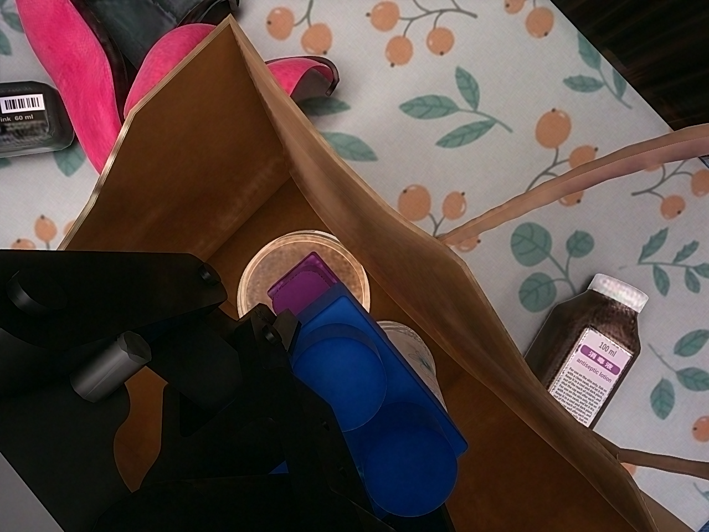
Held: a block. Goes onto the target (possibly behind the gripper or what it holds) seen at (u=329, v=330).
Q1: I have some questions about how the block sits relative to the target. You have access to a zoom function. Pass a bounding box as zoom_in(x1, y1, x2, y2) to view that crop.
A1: zoom_in(90, 100, 500, 510)
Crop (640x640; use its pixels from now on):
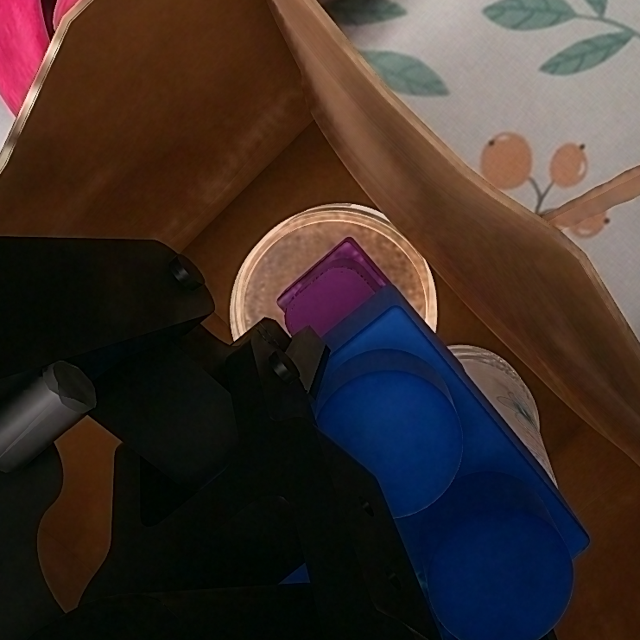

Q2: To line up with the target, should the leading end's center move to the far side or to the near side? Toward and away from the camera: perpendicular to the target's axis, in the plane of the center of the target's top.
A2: near side

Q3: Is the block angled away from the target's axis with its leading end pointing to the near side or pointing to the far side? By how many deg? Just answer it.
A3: 2° to the far side

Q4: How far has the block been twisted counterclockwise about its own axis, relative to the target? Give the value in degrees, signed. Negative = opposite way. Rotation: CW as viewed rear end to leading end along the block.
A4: -1

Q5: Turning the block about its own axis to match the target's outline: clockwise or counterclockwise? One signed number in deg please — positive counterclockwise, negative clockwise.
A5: 1
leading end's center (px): x=371, y=460
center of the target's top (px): x=373, y=359
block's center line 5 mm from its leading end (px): x=371, y=467
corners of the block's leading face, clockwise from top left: x=187, y=445, x=390, y=280, x=549, y=474, x=353, y=633
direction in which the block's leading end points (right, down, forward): [-0.07, -0.08, 0.99]
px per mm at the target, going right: 3.4
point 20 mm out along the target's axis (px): x=373, y=378
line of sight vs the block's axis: 21°
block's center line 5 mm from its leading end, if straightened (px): x=371, y=468
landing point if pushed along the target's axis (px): x=372, y=409
